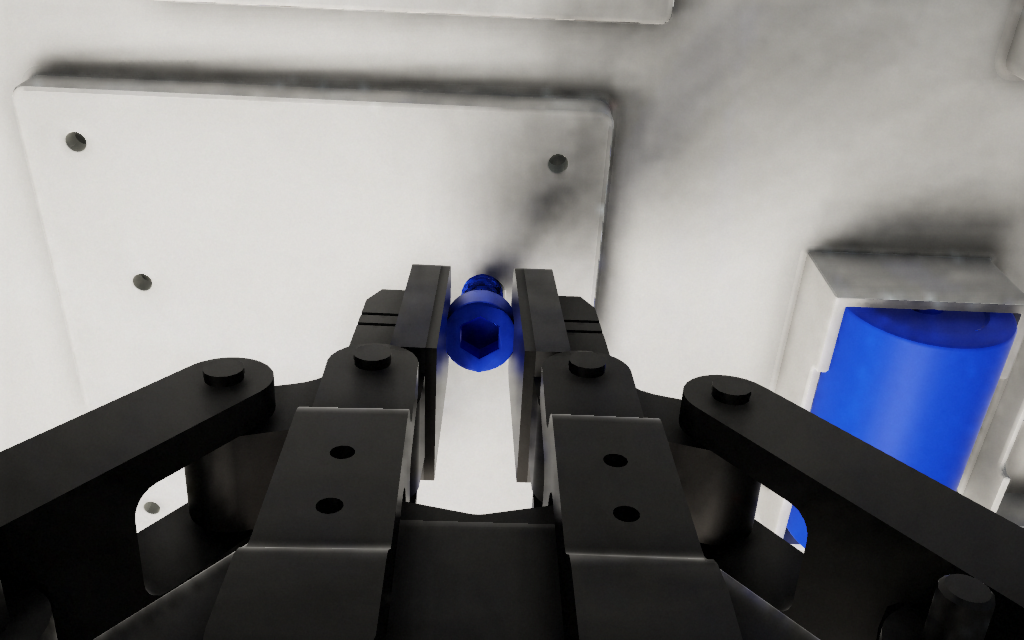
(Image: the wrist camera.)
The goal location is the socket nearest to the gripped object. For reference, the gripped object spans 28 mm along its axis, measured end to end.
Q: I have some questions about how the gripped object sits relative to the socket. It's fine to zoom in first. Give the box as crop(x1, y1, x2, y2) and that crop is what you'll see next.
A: crop(400, 220, 590, 410)
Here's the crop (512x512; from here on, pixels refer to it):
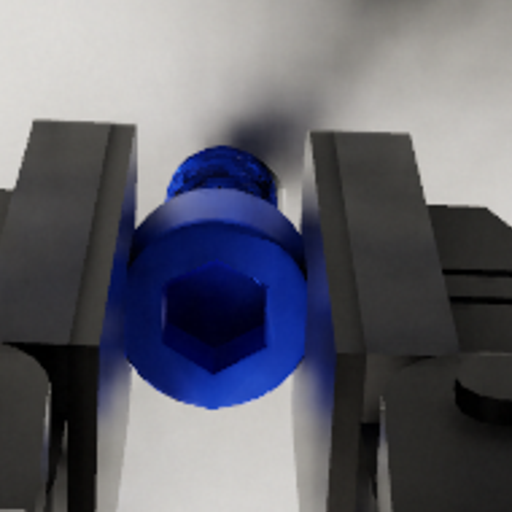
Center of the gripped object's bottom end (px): (221, 197)
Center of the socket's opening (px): (226, 203)
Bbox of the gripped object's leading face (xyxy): [166, 143, 277, 250]
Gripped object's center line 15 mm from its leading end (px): (218, 256)
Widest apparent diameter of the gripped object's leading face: 111 px
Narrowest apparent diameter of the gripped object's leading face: 105 px
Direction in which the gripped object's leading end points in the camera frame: [-0.01, -0.30, 0.95]
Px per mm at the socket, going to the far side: 11.5
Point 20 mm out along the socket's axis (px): (218, 343)
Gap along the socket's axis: 3 mm
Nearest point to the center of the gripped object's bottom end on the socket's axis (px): (224, 223)
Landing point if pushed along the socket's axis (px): (223, 177)
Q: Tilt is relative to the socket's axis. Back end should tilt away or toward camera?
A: away
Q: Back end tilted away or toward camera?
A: toward
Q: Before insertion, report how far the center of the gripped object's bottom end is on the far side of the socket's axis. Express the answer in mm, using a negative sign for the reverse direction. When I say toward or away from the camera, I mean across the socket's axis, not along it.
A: -2
